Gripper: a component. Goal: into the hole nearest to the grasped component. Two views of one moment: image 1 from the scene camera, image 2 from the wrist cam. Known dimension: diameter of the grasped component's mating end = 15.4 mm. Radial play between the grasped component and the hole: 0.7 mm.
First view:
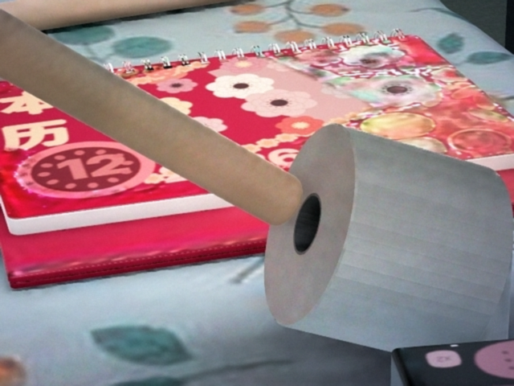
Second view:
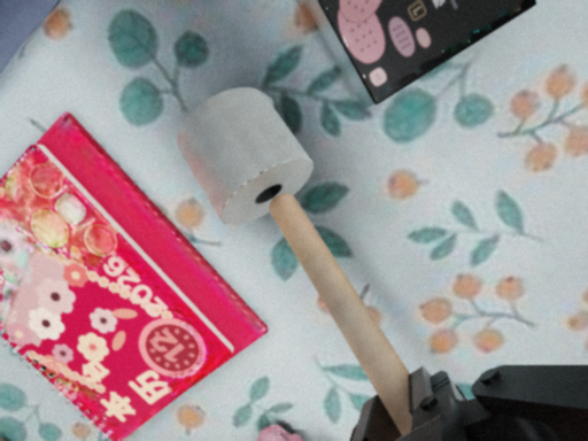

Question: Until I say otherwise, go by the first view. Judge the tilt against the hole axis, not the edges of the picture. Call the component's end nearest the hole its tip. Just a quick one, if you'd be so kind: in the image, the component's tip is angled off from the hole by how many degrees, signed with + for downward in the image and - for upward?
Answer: +13°
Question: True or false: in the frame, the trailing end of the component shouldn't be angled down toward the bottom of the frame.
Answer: False
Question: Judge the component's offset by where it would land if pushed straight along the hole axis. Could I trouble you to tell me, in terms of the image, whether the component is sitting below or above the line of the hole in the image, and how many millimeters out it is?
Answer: Above, 4 mm
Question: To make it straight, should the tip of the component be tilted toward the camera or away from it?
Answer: The tip should be tilted 7° toward the camera.
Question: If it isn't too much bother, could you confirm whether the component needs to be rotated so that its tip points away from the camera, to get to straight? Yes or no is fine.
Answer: No
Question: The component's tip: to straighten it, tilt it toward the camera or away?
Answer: Toward, by 7°.
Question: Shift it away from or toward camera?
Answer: Away
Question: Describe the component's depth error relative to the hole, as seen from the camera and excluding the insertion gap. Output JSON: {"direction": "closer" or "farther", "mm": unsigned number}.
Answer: {"direction": "closer", "mm": 6}
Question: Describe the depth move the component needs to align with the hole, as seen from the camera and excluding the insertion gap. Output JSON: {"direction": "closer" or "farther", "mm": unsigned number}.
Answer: {"direction": "farther", "mm": 6}
